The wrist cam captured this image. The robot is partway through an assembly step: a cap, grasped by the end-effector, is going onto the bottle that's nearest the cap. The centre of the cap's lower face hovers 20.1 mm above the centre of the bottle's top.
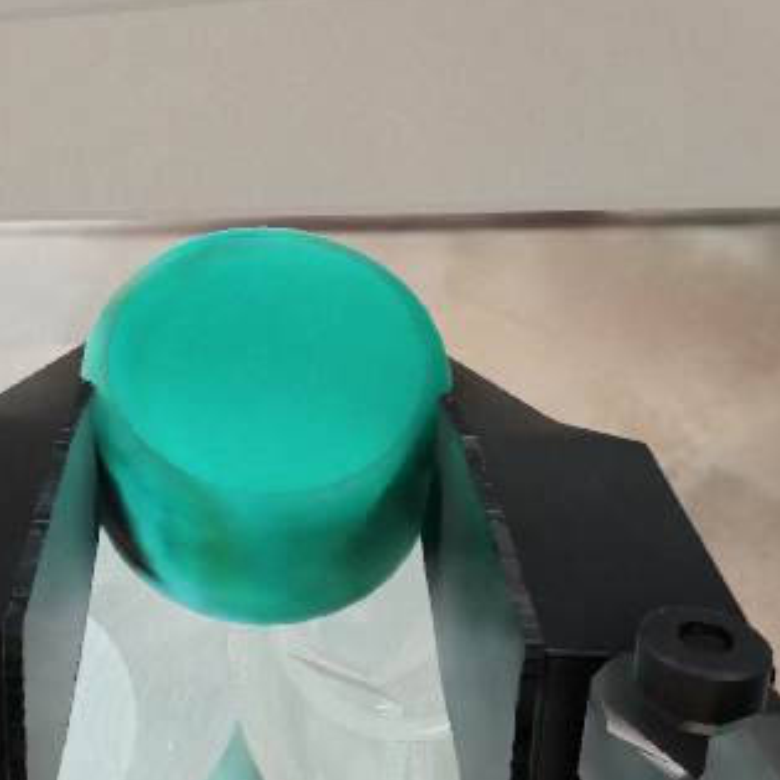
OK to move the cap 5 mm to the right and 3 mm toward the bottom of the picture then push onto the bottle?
No. Tilt the cap's top 18.6 deg to the left and 13.6 deg toward the bottom of the picture, pivoting on its leading end. Then make that move, and guide it straight on.
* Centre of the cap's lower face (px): (260, 470)
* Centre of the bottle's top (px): (369, 555)
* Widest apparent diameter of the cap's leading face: 339 px
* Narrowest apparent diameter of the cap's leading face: 290 px
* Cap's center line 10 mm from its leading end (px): (263, 408)
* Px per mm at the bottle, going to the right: 9.8
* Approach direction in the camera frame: [0.36, 0.41, 0.84]
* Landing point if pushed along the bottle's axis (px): (317, 526)
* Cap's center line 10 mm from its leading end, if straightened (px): (225, 436)
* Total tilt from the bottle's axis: 23.4 deg
